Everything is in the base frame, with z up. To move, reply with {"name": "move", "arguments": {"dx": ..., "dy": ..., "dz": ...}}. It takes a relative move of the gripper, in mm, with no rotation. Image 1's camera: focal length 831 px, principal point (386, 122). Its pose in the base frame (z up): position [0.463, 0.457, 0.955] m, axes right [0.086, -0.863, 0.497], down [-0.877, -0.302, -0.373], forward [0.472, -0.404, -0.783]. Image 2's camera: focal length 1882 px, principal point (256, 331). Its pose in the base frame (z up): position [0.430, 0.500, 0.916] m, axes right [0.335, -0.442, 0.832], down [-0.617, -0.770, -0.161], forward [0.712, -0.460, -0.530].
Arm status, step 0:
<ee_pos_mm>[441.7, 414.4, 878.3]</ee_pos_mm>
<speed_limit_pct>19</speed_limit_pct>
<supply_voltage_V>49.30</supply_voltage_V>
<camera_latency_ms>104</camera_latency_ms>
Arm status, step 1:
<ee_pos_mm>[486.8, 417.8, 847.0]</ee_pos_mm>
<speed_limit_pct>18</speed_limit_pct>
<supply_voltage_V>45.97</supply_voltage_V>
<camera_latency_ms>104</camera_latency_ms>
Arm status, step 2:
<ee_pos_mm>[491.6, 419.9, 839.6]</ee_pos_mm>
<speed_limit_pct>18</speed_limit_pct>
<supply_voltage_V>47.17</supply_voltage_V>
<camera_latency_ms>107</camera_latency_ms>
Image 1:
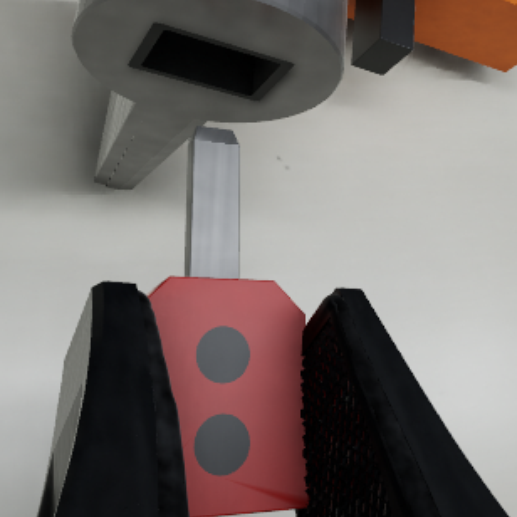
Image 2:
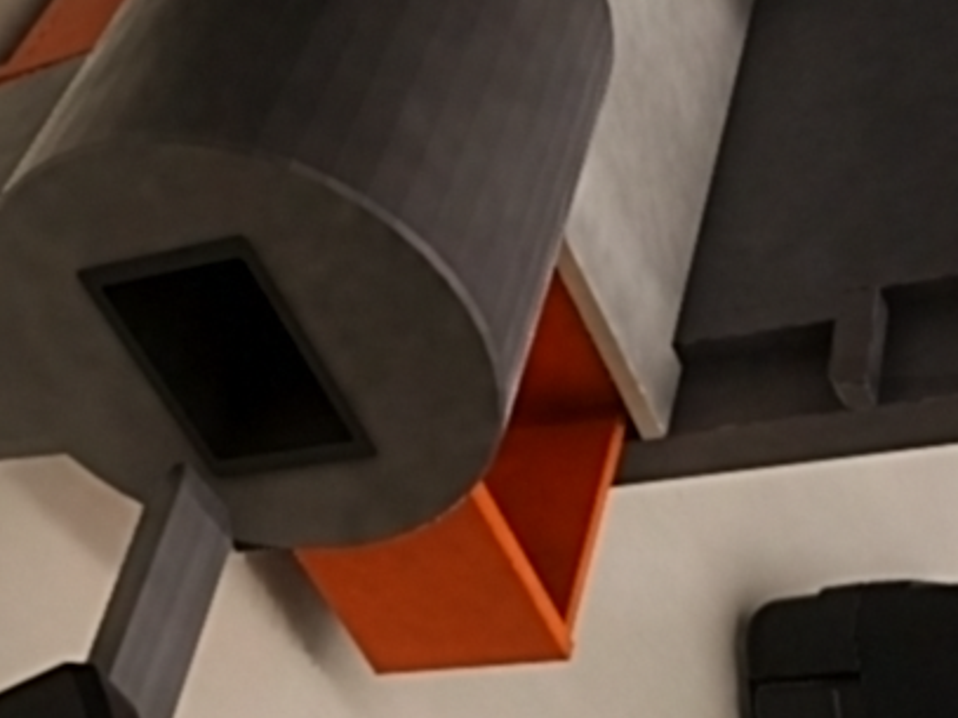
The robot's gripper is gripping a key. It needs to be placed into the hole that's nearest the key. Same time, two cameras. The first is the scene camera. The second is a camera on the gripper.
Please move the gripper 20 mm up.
{"name": "move", "arguments": {"dx": 0.0, "dy": 0.0, "dz": 20.0}}

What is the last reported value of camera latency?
107 ms

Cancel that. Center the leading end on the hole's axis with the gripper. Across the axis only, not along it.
{"name": "move", "arguments": {"dx": -0.1, "dy": 1.7, "dz": -1.2}}
